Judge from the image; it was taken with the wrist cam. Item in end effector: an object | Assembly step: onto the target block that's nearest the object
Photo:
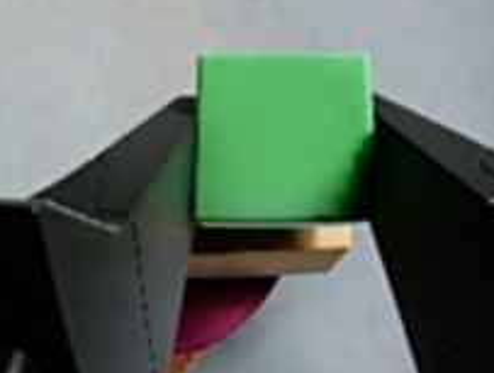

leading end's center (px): (274, 158)
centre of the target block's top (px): (213, 204)
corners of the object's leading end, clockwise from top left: (204, 90), (344, 91), (348, 226), (201, 226)
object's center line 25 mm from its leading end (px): (284, 136)
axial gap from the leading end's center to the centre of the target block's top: 9.0 mm
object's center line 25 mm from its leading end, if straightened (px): (294, 94)
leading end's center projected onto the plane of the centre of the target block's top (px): (269, 176)

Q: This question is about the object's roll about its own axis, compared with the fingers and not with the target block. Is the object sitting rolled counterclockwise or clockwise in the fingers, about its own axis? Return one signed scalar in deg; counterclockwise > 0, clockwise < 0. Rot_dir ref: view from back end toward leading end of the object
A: -2

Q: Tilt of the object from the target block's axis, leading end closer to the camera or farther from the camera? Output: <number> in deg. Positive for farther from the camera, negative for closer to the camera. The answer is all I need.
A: 18

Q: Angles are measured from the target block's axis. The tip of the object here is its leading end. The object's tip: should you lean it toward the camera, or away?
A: toward

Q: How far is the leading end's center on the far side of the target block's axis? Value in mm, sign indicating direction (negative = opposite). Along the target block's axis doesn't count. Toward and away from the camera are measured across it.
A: 9.1

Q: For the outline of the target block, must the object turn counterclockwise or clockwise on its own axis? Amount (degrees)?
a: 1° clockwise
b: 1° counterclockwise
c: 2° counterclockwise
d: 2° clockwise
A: c

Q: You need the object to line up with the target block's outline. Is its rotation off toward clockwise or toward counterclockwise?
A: It's off toward clockwise.
